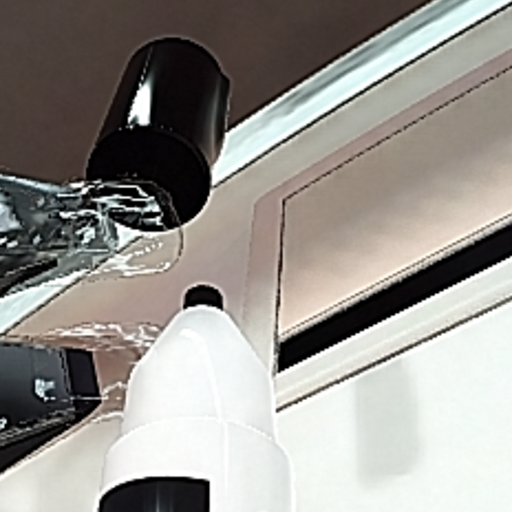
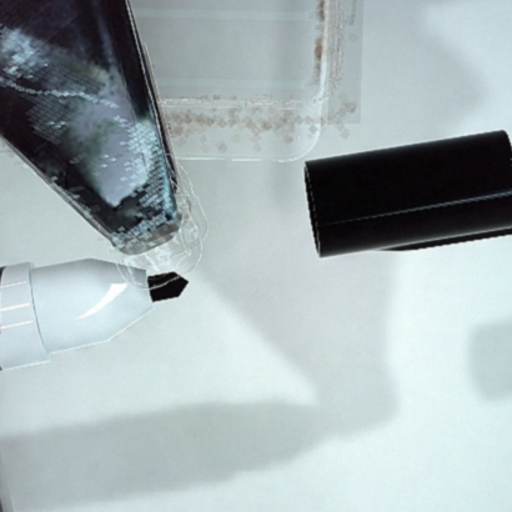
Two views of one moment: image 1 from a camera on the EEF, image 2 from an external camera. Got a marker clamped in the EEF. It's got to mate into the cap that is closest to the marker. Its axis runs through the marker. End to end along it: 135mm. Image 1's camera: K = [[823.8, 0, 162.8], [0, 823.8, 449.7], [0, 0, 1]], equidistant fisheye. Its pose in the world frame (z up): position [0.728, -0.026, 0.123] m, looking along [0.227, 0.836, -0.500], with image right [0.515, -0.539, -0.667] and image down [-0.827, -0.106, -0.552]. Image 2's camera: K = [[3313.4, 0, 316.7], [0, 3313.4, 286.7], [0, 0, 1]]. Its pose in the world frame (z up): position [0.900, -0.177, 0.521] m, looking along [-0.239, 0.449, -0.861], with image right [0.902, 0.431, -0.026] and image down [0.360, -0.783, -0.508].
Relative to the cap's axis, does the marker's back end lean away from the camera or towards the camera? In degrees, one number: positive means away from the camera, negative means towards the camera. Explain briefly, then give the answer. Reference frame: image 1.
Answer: Leading end at (203, 286)
20 mm back along its center line: (198, 446)
If it were straight, that would be at (185, 431)
The difference has a component of 12.8 px away from the camera
At about 8.14 px/mm, that's 12.8 / 8.14 = 1.6 mm
Its back end leans asin(1.6 / 20) = 5° that way, so its leading end points towards the camera
=> 5

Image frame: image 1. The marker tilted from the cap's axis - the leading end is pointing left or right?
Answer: Left
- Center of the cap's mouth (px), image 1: (148, 180)
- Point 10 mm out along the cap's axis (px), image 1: (136, 225)
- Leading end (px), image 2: (188, 281)
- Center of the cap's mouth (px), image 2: (311, 209)
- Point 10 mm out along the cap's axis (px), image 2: (246, 220)
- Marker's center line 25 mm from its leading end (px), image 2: (28, 313)
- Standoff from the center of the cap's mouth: 20.0 mm
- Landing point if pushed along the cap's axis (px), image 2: (318, 261)
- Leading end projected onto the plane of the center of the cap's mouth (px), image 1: (215, 187)

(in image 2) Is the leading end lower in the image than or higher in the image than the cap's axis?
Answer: Lower
